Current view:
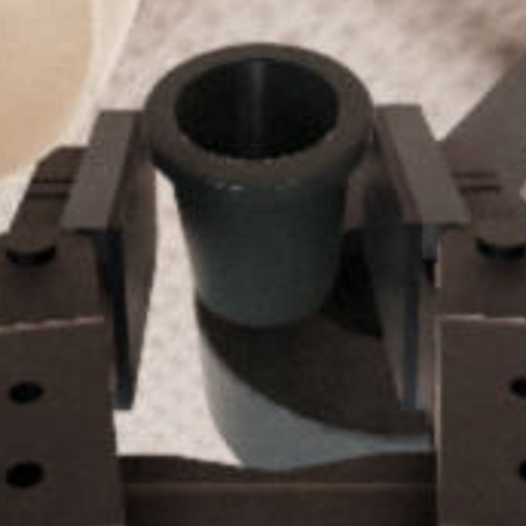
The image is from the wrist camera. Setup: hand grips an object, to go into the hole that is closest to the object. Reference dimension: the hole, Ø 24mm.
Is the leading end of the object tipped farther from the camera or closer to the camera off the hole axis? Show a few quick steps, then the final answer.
Leading end at (264, 276)
30 mm back along its center line: (256, 108)
If it were straight, that would be at (250, 103)
The difference has a component of 5.6 px closer to the camera
At about 4.54 px/mm, that's 5.6 / 4.54 = 1.2 mm
Its back end leans asin(1.2 / 30) = 2° that way, so its leading end points farther from the camera
Final answer: farther
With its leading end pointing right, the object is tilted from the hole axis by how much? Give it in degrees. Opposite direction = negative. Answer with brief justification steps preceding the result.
Leading end at (264, 276)
30 mm back along its center line: (256, 108)
If it were straight, that would be at (250, 103)
The difference has a component of 6.5 px right
At about 7.83 px/mm, that's 6.5 / 7.83 = 0.8 mm
Its back end leans asin(0.8 / 30) = 2° that way, so its leading end points left
Final answer: -2
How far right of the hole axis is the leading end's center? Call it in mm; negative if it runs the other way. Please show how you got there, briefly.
Leading end at (264, 276), hole at (388, 278)
Gap along the axis ≈ 5.7 mm
Pushed straight in, it lands at (266, 305)
Its miss has a component of 123.1 px left
Scale that way ≈ 6.92 px/mm
Offset = 123.1 / 6.92 = 17.8 mm
Final answer: -17.8
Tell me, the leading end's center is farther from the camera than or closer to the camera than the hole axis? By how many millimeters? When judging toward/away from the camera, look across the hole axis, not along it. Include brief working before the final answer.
Leading end at (264, 276), hole at (388, 278)
Gap along the axis ≈ 5.7 mm
Pushed straight in, it lands at (266, 305)
Its miss has a component of 24.9 px closer to the camera
Scale that way ≈ 4.91 px/mm
Offset = 24.9 / 4.91 = 5.1 mm
Final answer: 5.1 mm closer
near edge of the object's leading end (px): (263, 331)
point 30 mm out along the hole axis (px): (388, 111)
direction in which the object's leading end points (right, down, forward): [0.06, 0.82, 0.56]
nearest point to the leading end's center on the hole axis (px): (388, 249)
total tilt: 3°
